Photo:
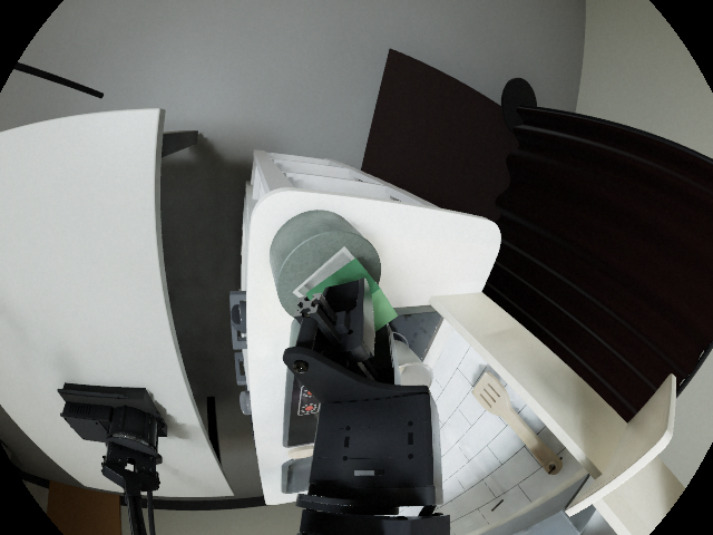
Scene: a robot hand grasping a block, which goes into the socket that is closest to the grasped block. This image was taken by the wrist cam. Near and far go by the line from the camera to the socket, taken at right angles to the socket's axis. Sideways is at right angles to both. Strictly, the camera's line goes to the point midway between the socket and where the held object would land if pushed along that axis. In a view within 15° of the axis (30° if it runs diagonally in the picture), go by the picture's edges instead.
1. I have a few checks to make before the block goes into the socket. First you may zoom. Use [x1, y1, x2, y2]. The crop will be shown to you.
[270, 200, 400, 330]
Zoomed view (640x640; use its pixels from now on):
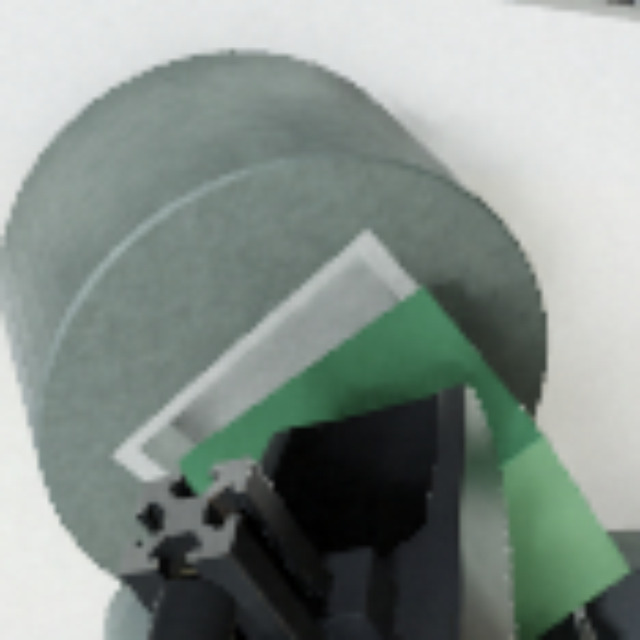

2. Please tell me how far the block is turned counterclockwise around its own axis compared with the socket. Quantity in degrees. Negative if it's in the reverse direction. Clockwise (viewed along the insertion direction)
-6

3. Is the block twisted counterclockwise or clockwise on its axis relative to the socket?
Clockwise

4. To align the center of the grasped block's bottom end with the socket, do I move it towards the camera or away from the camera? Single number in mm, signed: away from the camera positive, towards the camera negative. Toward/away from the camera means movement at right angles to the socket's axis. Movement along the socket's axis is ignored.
0.3

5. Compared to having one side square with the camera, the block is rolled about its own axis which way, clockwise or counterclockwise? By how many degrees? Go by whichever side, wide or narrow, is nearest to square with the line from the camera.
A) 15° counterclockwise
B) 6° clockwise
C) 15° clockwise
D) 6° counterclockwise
D

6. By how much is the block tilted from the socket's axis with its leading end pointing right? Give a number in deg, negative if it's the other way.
1

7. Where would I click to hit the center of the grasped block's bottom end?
(348, 436)

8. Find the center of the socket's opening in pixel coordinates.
(306, 409)

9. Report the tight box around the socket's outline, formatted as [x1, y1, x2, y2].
[137, 253, 466, 549]

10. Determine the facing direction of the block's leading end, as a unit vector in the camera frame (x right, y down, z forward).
[-0.36, -0.46, 0.81]

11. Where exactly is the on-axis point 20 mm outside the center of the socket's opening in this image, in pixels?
(354, 491)

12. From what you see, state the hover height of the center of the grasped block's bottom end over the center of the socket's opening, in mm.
10.2 mm

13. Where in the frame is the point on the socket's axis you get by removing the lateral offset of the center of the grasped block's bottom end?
(329, 449)

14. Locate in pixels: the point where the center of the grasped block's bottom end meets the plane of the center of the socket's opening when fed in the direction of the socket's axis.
(324, 397)
